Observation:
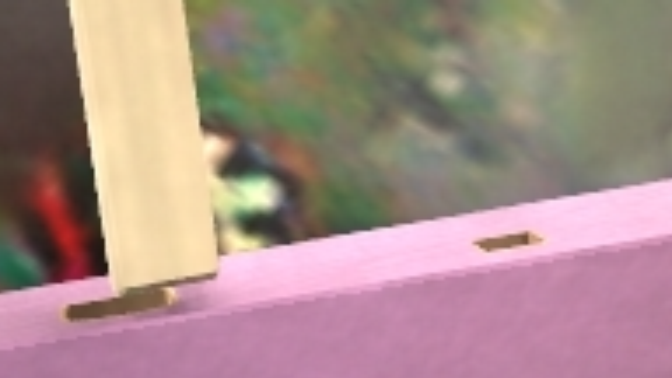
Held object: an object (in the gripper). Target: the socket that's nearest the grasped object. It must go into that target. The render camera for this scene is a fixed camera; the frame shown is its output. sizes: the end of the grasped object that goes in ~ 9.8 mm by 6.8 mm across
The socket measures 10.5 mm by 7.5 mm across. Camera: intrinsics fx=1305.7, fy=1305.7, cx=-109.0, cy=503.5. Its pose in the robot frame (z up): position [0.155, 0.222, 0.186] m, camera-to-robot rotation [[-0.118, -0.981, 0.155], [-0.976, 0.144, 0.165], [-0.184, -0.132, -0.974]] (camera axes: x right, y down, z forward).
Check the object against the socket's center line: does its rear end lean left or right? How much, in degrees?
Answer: Left, 1.4°
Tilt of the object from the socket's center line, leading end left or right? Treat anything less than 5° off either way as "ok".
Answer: ok
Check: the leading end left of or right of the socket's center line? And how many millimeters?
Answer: Right, 5 mm
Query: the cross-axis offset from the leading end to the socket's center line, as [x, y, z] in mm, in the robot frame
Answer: [2.3, 4.6, -4.1]
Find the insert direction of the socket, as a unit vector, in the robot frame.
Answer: [-0.87, 0.00, -0.50]
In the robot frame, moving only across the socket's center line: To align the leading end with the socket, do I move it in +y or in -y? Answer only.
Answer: +y
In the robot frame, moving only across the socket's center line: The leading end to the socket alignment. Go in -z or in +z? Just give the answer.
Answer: -z
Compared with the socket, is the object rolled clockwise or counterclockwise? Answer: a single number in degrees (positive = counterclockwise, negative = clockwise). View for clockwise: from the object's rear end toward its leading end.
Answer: 6.0
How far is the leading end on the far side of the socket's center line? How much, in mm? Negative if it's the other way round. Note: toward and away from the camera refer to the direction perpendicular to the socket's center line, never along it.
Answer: -4
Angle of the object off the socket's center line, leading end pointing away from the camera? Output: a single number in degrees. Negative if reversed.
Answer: -12.0
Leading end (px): [167, 287]
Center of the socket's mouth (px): [117, 306]
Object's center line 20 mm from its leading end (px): [134, 71]
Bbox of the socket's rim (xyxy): [64, 290, 172, 320]
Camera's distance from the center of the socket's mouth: 13.2 cm
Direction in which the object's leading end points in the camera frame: [0.18, 0.97, 0.15]
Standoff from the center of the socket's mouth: 2 mm
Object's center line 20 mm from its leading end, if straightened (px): [140, 68]
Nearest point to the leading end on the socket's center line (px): [115, 285]
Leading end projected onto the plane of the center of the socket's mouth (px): [170, 309]
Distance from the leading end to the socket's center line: 7 mm
